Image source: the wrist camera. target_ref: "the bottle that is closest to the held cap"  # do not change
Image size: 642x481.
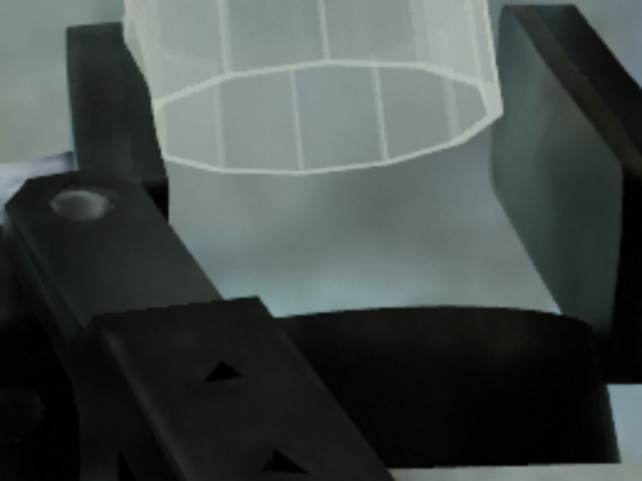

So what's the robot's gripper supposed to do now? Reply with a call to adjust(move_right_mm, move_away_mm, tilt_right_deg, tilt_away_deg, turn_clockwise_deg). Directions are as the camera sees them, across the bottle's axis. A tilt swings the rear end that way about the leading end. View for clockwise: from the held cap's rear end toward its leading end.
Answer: adjust(-2.6, -2.7, -1, 0, 0)

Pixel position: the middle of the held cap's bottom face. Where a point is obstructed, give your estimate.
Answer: (363, 349)

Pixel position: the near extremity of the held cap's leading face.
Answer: (361, 308)

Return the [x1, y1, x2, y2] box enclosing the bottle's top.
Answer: [130, 61, 503, 174]

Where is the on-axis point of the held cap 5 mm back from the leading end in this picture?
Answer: (370, 404)

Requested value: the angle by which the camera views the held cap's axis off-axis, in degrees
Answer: 80.8 degrees

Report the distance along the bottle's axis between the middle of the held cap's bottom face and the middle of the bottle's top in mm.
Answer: 21 mm

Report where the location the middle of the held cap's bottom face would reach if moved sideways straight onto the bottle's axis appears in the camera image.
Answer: (334, 346)

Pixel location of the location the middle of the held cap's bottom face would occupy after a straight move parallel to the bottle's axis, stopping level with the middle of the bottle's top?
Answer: (340, 129)
